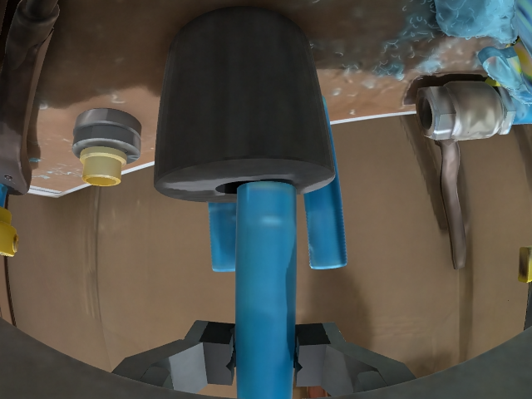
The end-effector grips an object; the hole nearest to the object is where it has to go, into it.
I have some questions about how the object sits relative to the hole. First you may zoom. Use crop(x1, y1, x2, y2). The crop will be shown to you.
crop(150, 89, 460, 399)
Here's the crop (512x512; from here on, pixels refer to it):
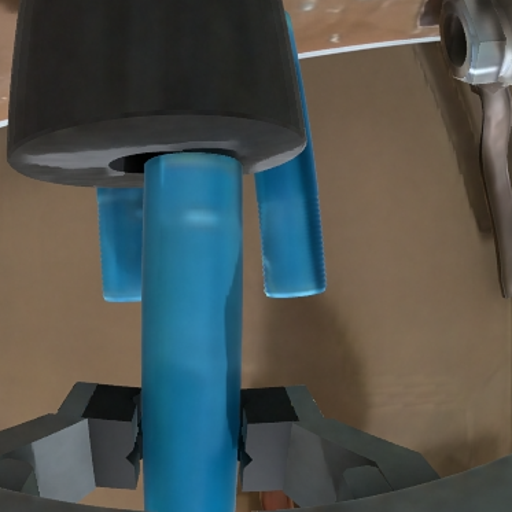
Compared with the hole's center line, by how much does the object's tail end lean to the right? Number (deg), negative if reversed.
-5
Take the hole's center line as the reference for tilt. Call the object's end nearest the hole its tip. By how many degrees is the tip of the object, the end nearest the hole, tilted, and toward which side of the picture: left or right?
5° to the right
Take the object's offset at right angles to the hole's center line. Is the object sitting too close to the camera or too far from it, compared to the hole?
Too close
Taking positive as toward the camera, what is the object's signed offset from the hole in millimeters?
+3 mm
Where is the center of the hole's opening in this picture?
(157, 163)
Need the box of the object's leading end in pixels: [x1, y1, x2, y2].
[144, 152, 242, 174]
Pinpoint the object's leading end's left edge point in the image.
(144, 163)
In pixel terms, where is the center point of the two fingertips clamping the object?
(190, 411)
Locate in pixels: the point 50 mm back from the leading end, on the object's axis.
(191, 390)
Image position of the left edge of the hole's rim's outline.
(108, 167)
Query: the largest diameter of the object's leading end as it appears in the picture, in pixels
98 px
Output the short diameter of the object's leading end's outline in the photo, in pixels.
23 px
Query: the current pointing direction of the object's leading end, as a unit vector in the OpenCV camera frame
[0.01, -0.98, 0.19]
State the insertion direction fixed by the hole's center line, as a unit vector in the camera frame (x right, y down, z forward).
[-0.07, -0.98, 0.16]
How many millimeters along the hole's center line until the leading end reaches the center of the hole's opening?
1 mm
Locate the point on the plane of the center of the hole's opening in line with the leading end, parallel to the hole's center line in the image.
(193, 158)
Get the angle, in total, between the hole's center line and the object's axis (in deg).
5°
